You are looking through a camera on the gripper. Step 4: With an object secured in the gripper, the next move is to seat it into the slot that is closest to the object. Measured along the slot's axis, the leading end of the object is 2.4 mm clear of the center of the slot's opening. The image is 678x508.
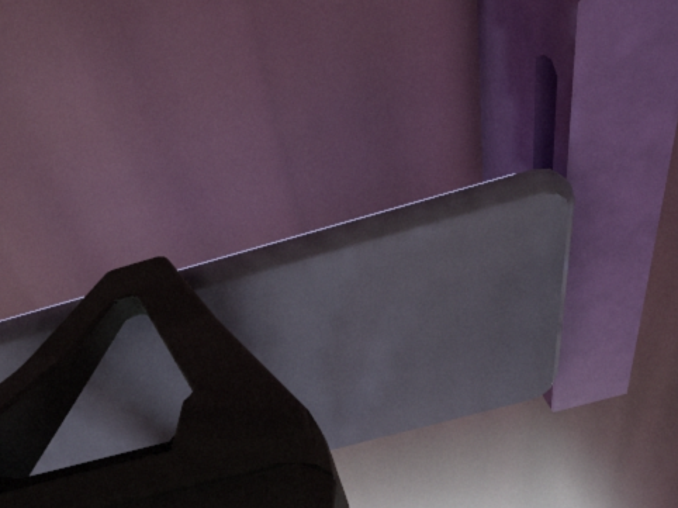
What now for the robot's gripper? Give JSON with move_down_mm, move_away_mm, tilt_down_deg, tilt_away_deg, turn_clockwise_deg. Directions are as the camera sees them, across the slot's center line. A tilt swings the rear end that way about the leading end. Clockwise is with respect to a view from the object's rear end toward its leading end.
{"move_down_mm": -22.3, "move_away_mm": 3.3, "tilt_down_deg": 0, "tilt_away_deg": 0, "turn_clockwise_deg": -2}
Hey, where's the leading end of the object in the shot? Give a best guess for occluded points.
[561, 292]
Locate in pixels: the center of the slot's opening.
[541, 204]
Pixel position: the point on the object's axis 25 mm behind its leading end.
[459, 319]
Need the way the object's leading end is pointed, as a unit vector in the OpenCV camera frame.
[0.96, -0.26, -0.09]
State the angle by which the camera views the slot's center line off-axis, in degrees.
69
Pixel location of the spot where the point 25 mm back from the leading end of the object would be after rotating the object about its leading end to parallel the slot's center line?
[460, 320]
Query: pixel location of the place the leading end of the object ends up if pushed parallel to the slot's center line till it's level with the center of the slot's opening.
[571, 289]
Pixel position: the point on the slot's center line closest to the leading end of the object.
[531, 206]
